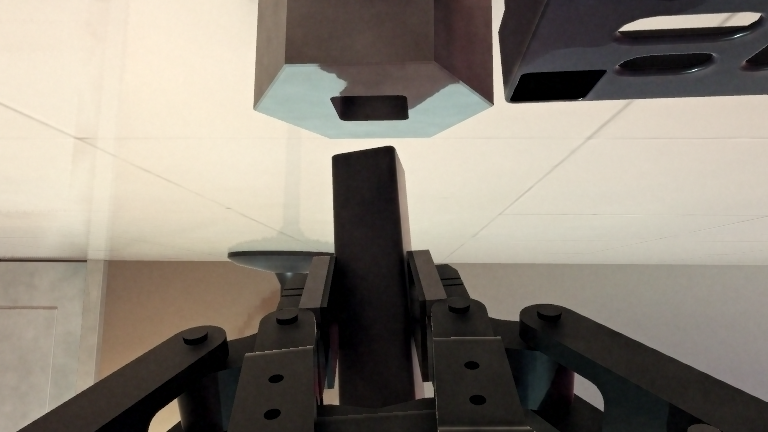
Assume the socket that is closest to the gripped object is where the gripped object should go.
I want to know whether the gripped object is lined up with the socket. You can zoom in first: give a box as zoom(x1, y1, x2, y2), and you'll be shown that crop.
zoom(170, 42, 560, 432)
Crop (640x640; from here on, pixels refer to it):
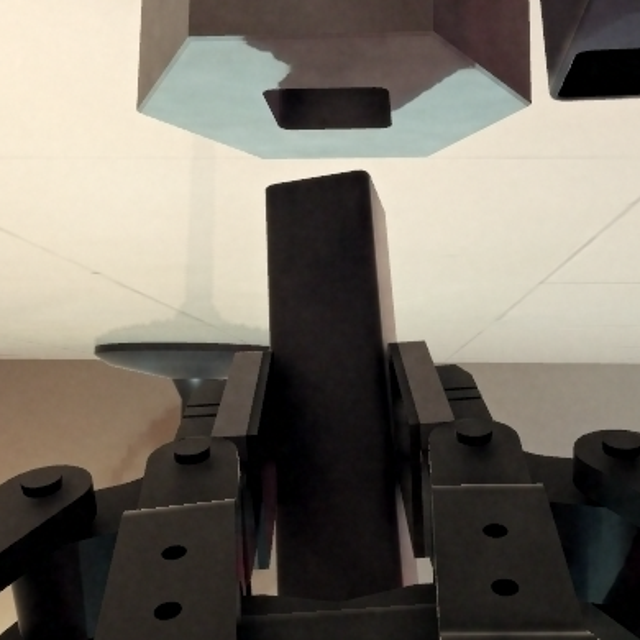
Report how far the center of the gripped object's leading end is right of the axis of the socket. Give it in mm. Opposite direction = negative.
-0.4
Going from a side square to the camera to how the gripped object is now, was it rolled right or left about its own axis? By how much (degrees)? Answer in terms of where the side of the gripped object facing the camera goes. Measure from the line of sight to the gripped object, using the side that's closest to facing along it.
12° left
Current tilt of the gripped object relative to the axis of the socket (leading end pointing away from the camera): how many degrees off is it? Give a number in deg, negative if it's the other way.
+15
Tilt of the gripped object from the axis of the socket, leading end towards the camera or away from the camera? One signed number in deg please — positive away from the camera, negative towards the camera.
+15
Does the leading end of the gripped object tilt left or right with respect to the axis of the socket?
left
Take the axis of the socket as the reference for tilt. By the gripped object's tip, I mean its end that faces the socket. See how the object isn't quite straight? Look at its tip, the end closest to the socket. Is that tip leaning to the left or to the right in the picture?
Left
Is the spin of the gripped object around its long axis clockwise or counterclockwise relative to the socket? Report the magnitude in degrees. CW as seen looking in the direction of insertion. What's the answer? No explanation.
8° counterclockwise
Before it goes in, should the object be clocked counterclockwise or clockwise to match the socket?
clockwise
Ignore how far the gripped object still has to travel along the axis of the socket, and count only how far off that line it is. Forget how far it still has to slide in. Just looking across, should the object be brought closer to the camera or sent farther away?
farther away
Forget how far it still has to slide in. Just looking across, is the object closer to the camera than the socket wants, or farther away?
closer
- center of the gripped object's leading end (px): [327, 201]
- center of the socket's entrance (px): [330, 110]
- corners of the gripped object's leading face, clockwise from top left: [261, 185], [367, 167], [386, 215], [291, 230]
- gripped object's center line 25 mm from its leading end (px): [334, 313]
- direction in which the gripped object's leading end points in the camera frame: [-0.06, -0.92, 0.39]
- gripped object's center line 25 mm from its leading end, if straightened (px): [325, 321]
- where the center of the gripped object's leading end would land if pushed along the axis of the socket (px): [328, 102]
